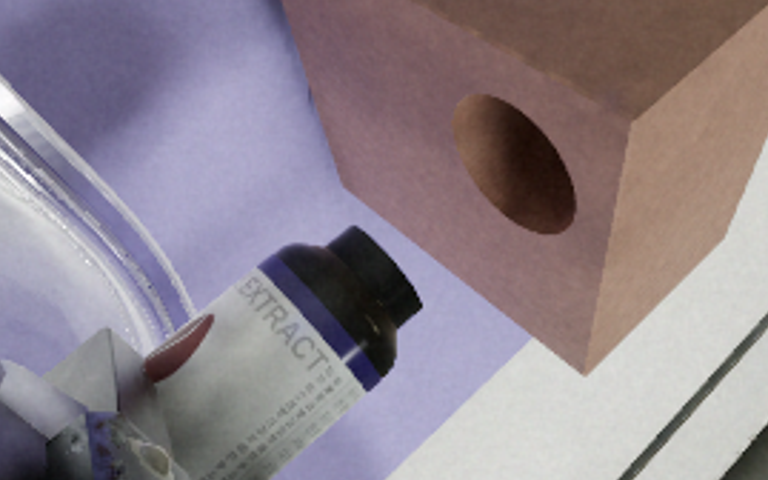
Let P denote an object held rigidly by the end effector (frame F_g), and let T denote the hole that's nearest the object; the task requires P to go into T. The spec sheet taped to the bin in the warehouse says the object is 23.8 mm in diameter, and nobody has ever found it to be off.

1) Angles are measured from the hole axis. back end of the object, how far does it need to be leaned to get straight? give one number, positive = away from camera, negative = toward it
-6°
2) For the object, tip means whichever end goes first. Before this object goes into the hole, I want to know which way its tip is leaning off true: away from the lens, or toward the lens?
Toward the lens
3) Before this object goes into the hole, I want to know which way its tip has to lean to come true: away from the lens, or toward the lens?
Away from the lens
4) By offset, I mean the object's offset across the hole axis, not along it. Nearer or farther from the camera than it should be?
nearer
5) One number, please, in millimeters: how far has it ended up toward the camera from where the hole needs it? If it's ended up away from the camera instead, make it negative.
+5.2 mm
